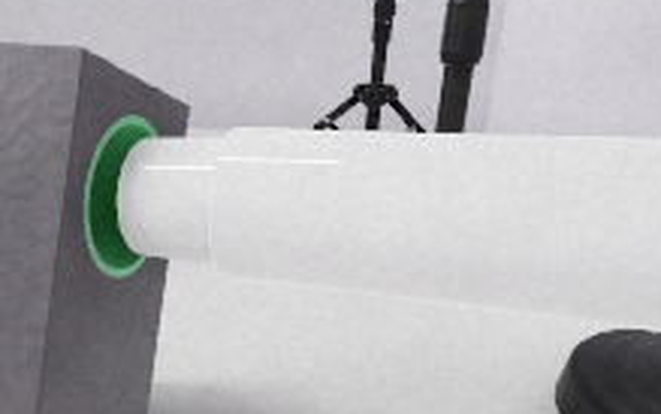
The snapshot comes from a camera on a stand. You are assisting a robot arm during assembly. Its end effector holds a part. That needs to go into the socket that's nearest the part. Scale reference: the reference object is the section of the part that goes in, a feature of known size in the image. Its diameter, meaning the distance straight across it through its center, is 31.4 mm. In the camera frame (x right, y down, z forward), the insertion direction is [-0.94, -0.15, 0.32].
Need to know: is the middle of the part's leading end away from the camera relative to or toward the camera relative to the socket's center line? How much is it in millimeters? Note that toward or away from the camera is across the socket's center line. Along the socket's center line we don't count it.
toward, 2.5 mm
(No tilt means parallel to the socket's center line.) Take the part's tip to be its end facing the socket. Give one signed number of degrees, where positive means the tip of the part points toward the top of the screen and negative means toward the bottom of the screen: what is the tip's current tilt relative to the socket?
-3
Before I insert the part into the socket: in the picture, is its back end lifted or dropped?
Lifted
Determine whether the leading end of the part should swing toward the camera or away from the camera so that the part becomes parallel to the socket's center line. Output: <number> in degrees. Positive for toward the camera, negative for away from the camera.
-2
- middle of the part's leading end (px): (142, 196)
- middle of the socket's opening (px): (129, 197)
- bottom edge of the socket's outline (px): (120, 269)
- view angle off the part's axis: 64 deg
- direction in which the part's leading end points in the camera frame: [-0.95, -0.09, 0.28]
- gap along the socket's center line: 4.4 mm
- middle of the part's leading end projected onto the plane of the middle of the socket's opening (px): (124, 194)
